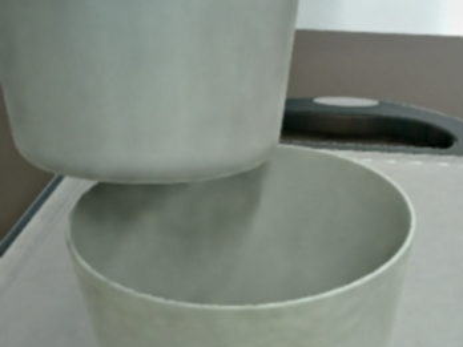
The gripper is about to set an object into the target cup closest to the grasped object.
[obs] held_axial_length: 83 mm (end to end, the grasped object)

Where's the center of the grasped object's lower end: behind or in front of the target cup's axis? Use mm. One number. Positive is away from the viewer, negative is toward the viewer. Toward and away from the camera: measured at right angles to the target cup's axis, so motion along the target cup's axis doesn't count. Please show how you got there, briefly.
Leading end at (151, 158), target cup at (243, 213)
Gap along the axis ≈ 8.0 mm
Pushed straight in, it lands at (154, 190)
Its miss has a component of 29.3 px away from the viewer
Scale that way ≈ 2.03 px/mm
Offset = 29.3 / 2.03 = 14.4 mm
=> 14.4
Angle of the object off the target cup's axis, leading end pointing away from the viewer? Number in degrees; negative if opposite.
-12
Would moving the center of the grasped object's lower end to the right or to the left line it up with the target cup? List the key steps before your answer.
Leading end at (151, 158), target cup at (243, 213)
Gap along the axis ≈ 8.0 mm
Pushed straight in, it lands at (154, 190)
Its miss has a component of 86.6 px to the left
Scale that way ≈ 4.47 px/mm
Offset = 86.6 / 4.47 = 19.4 mm
=> Right
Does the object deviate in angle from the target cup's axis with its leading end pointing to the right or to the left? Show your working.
Leading end at (151, 158)
30 mm back along its center line: (146, 22)
If it were straight, that would be at (136, 27)
The difference has a component of 9.3 px to the right
At about 4.8 px/mm, that's 9.3 / 4.8 = 1.9 mm
Its rear end leans asin(1.9 / 30) = 4° that way, so its leading end points to the left
=> Left
